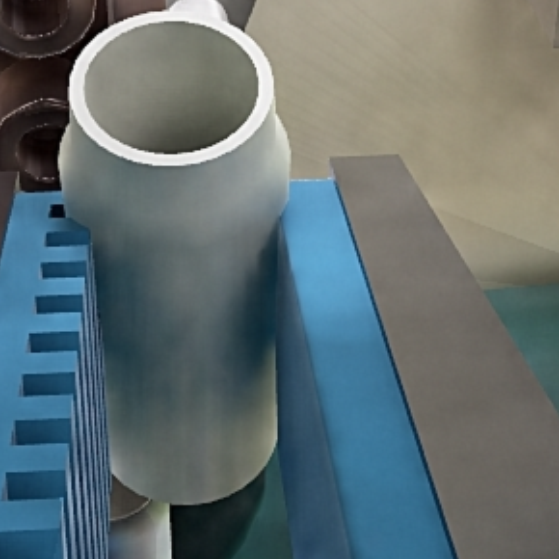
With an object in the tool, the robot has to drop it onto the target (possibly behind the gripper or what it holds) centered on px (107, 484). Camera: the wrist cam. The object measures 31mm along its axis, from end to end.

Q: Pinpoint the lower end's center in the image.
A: (186, 427)

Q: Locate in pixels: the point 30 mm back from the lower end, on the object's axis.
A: (171, 93)

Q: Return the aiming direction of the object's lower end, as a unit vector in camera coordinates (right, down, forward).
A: [0.00, 0.54, 0.84]

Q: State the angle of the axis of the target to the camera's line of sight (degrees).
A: 46°

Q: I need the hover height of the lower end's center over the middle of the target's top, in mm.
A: 4.2 mm

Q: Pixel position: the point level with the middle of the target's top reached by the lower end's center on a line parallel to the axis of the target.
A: (188, 477)

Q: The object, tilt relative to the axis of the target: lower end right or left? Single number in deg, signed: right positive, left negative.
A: 1

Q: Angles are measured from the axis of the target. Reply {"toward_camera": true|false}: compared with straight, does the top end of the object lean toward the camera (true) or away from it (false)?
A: {"toward_camera": true}

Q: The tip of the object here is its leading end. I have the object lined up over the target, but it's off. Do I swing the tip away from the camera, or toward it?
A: Toward the camera.

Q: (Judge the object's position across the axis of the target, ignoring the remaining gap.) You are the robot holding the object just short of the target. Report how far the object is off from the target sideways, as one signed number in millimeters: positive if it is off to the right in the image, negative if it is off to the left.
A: +5.0 mm

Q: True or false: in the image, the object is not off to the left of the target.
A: True
